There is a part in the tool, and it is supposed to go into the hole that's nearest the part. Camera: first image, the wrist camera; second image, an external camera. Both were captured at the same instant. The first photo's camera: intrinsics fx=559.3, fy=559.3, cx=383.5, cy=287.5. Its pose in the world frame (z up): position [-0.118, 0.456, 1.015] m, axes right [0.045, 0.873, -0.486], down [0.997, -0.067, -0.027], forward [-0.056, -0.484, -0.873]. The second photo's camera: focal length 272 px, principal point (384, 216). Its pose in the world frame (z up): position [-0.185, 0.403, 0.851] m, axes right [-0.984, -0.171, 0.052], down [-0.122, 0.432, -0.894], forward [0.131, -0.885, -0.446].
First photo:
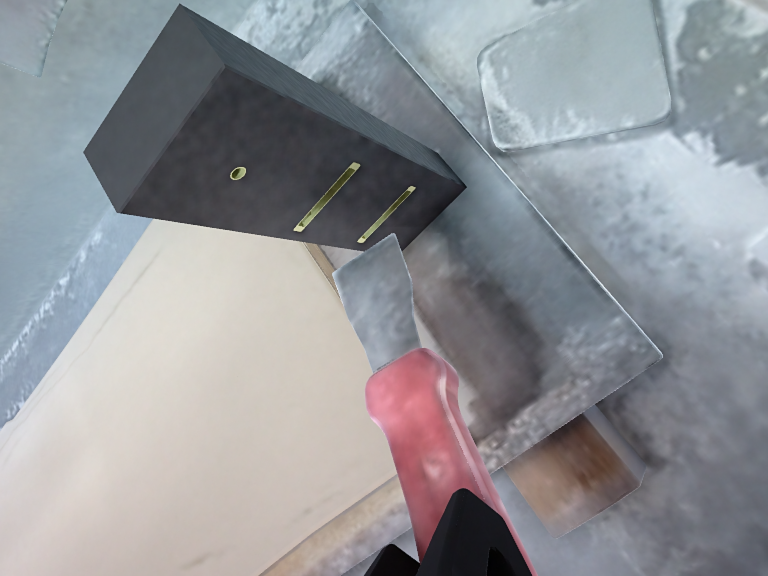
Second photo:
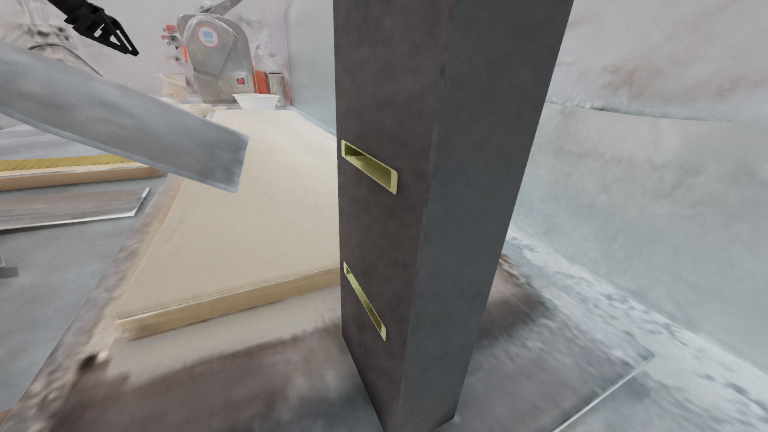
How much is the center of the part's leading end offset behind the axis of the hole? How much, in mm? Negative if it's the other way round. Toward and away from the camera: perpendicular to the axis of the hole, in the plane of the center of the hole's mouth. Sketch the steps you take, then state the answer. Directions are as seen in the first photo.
The first photo: leading end at (362, 253), hole at (326, 198)
The second photo: leading end at (245, 160), hole at (363, 162)
Let g be the gap along the axis, d the offset away from the first photo's camera, and s the offset to the right in the first photo
s ≈ -1.3 mm
In the first photo it looks 24.7 mm out along the axis: 0.86 g + 0.5 d = 24.7
In the second photo it looks -2.6 mm across the axis (down is positive): 0.78 d + 0.62 s = -2.6
Solving: g = 30.1 mm, d = -2.3 mm
Final answer: -2.3
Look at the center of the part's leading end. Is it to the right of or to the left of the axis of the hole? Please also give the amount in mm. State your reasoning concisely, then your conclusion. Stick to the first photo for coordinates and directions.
Leading end at (362, 253), hole at (326, 198)
Gap along the axis ≈ 30.0 mm
Pushed straight in, it lands at (321, 197)
Its miss has a component of 3.1 px to the left
Scale that way ≈ 2.48 px/mm
Offset = 3.1 / 2.48 = 1.2 mm
Final answer: left, 1.2 mm
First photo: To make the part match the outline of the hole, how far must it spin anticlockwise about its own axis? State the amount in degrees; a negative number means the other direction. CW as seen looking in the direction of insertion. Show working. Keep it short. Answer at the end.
Across its leading end, its midline runs from (332, 273) to (393, 232)
Matched to the hole, that would run from (338, 276) to (388, 228)
So it's rolled about 12° clockwise
Final answer: 12
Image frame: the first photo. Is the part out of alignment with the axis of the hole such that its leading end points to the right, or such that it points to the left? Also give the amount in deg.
right, 11°
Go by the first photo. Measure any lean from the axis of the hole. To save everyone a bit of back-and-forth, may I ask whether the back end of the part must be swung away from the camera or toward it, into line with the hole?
Away
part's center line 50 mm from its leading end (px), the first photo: (397, 352)
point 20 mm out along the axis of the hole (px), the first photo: (352, 234)
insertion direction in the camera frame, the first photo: [-0.56, -0.76, 0.33]
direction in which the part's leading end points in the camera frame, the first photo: [-0.25, -0.68, 0.69]
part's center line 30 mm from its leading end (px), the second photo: (62, 92)
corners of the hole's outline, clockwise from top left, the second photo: (344, 142), (391, 170), (390, 189), (344, 156)
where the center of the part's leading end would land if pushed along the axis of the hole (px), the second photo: (363, 152)
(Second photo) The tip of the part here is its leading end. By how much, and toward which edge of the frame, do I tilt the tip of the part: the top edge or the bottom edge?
27° toward the top edge
